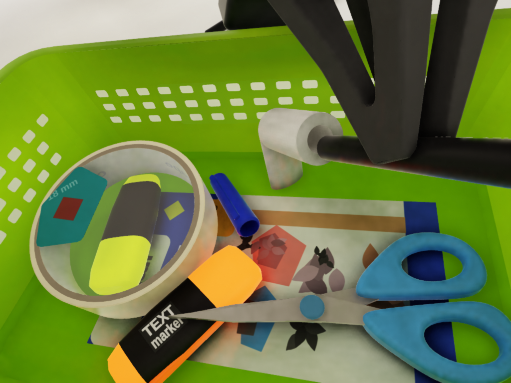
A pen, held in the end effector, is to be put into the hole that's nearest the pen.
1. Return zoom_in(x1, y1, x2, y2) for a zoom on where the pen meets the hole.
zoom_in(280, 120, 380, 220)
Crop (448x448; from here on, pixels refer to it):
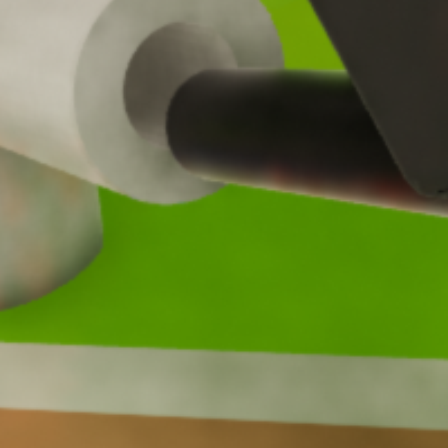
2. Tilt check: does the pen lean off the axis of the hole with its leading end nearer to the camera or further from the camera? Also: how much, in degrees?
3° further
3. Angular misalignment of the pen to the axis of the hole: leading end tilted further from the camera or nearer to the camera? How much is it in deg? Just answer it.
3° further
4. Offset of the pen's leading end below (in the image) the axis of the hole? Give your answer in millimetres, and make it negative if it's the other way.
2.4
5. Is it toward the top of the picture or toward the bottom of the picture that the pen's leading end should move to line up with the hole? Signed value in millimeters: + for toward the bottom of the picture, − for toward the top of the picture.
-2.4
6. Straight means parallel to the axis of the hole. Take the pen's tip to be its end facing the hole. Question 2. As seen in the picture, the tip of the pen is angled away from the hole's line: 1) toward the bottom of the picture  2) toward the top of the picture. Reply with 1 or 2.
1
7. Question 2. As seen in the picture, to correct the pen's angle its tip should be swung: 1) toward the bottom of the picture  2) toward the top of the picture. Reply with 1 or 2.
2
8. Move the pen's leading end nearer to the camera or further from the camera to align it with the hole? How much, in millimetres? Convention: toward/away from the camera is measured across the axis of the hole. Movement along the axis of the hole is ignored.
0.9 mm nearer
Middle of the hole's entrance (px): (181, 86)
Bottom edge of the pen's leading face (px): (198, 178)
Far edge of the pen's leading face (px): (259, 135)
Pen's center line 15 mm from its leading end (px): (306, 131)
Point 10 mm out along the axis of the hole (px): (241, 101)
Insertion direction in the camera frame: [-0.32, -0.25, 0.91]
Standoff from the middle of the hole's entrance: 5.0 mm
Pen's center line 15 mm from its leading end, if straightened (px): (310, 150)
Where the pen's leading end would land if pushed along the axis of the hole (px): (183, 115)
